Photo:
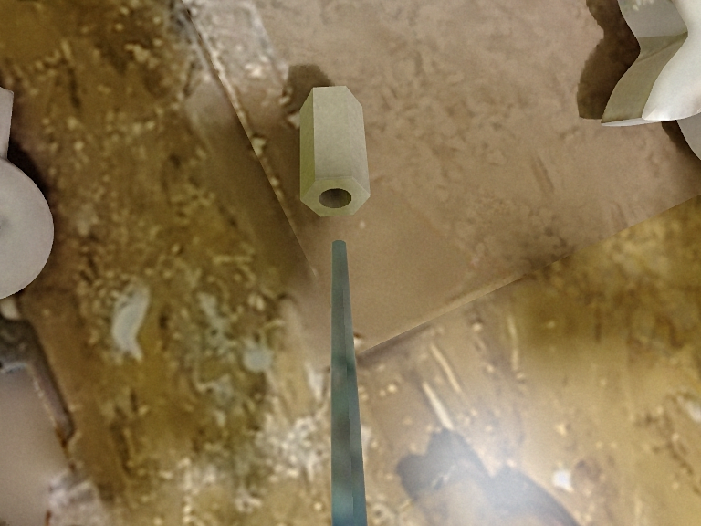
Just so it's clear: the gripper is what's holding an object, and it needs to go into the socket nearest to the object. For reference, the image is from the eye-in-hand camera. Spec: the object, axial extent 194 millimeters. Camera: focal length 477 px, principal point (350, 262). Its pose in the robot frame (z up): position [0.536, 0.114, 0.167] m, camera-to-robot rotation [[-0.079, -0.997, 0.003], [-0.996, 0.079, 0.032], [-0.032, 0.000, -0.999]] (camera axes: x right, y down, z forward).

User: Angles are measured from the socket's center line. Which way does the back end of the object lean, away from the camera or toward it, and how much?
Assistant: Toward the camera, 2.1 degrees.
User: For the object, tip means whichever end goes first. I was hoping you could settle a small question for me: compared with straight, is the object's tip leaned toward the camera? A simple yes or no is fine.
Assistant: No
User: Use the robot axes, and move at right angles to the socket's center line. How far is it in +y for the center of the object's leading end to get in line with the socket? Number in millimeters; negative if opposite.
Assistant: 0
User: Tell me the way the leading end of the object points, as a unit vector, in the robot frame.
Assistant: [0.86, -0.01, -0.52]
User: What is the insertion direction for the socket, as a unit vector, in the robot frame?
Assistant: [0.87, 0.00, -0.49]
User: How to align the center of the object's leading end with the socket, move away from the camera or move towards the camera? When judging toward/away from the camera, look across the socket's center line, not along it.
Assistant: towards
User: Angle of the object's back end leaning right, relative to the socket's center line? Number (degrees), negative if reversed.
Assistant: -0.4
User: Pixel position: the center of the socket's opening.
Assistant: (335, 198)
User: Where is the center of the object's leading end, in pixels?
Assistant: (338, 244)
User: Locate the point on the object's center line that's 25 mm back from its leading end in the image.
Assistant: (342, 343)
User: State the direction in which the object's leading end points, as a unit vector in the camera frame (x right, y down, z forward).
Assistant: [-0.05, -0.85, 0.52]
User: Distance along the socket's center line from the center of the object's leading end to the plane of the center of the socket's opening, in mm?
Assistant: 12 mm
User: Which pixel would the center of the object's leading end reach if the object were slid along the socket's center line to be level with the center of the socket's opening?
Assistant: (336, 203)
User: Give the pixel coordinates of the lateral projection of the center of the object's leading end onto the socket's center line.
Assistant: (337, 239)
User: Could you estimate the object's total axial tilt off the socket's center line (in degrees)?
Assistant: 2.1
